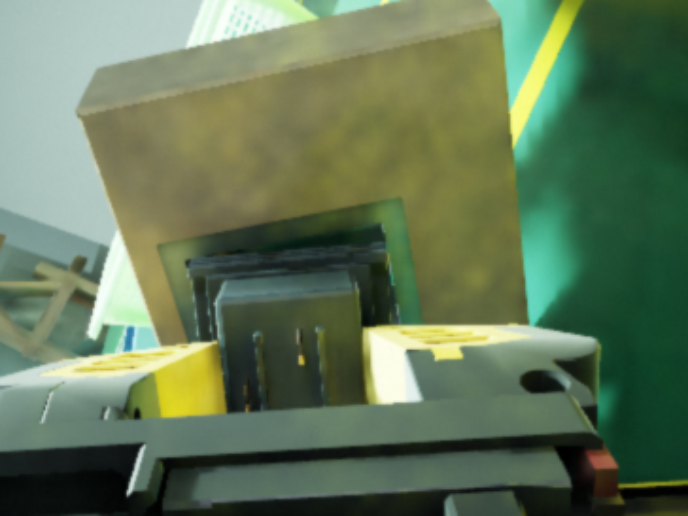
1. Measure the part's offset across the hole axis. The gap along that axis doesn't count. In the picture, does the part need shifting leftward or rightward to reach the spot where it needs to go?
It needs shifting rightward.

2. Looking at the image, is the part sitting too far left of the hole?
Yes

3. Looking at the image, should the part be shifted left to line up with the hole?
No

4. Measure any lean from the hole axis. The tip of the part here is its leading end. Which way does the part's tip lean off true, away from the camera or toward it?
Away

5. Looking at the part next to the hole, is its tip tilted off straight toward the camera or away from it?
Its tip is tilted off away from the camera.

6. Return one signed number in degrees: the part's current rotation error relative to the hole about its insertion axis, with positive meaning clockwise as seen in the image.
7

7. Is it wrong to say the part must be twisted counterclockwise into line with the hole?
No

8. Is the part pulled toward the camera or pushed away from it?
pulled
